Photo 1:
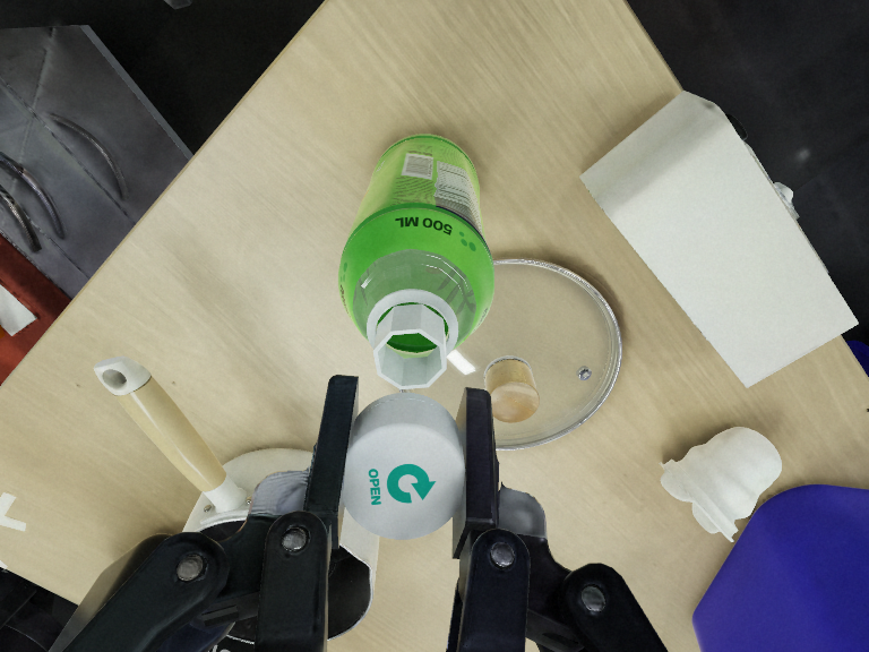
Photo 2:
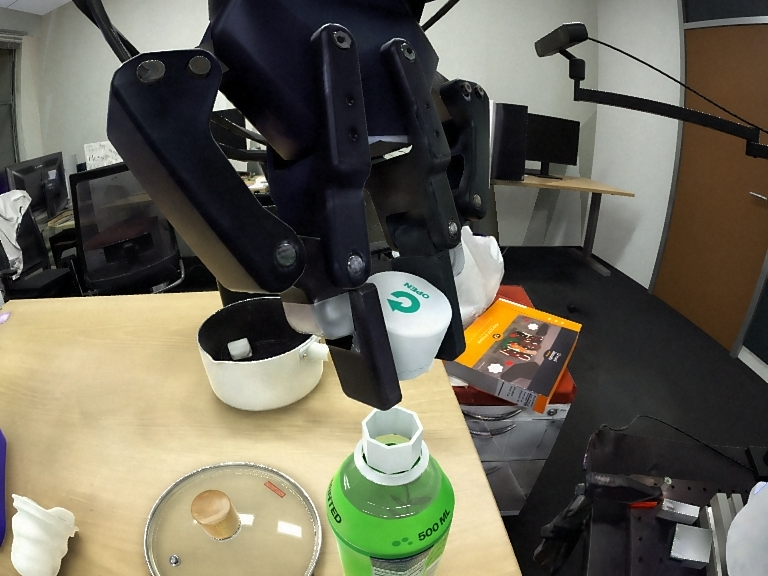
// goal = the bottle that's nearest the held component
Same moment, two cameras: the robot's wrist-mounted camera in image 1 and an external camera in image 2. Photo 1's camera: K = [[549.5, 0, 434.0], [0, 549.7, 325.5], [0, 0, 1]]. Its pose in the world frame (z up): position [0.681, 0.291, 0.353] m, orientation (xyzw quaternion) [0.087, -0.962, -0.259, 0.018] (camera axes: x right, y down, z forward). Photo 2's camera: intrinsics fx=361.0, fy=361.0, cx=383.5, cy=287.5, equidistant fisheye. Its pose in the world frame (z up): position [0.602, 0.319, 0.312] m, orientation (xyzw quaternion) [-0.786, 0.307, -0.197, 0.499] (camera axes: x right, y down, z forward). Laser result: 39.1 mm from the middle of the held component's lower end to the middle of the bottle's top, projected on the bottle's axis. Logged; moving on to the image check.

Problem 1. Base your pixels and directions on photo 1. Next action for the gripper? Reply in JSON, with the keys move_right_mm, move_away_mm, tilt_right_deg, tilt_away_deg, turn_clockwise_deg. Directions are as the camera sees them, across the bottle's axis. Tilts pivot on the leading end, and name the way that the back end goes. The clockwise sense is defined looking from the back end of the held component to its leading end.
{"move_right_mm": -0.5, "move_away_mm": -0.7, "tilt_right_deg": -1, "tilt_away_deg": 17, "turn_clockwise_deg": 0}
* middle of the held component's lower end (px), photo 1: [404, 444]
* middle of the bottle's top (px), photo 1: [410, 360]
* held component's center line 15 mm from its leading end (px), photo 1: [403, 472]
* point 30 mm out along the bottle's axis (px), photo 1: [405, 420]
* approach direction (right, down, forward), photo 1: [0.01, -0.50, 0.87]
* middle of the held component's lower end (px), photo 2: [391, 345]
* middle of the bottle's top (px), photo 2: [391, 425]
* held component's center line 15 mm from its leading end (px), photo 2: [402, 313]
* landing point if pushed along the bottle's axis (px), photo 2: [389, 425]
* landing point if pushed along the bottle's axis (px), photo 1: [411, 362]

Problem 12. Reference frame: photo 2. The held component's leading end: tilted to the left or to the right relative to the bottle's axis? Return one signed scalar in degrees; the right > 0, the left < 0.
-12.4

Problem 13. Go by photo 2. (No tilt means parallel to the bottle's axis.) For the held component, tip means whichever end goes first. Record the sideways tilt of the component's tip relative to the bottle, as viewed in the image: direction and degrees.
Left, 12.4°
